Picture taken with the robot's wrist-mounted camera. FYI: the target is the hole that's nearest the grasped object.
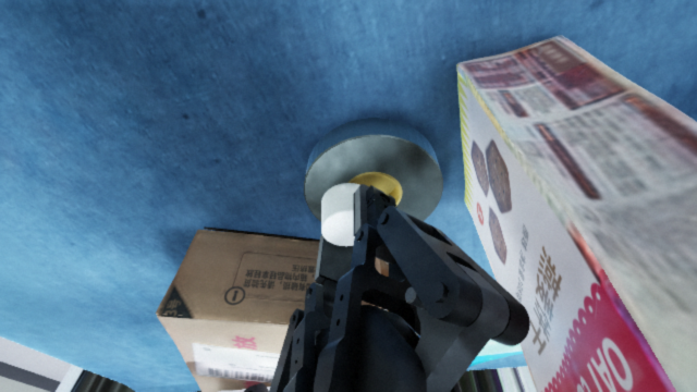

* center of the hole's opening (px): [372, 194]
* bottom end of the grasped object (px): [346, 200]
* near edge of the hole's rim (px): [373, 173]
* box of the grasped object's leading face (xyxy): [321, 182, 370, 216]
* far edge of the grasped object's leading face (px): [347, 216]
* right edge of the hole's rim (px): [399, 194]
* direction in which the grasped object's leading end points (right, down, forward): [-0.11, -0.71, 0.69]
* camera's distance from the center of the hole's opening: 19.5 cm
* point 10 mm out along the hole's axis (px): [373, 206]
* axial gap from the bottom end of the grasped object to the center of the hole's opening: 0.46 cm
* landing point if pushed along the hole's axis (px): [346, 195]
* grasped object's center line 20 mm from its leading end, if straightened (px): [345, 224]
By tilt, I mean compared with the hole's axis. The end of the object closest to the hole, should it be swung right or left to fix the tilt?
It should be swung right.
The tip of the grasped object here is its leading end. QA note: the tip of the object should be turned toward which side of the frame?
Right
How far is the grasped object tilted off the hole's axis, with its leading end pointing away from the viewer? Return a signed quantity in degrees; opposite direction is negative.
-3
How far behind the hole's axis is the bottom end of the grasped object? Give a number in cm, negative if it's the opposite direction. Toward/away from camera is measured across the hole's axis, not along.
0.02
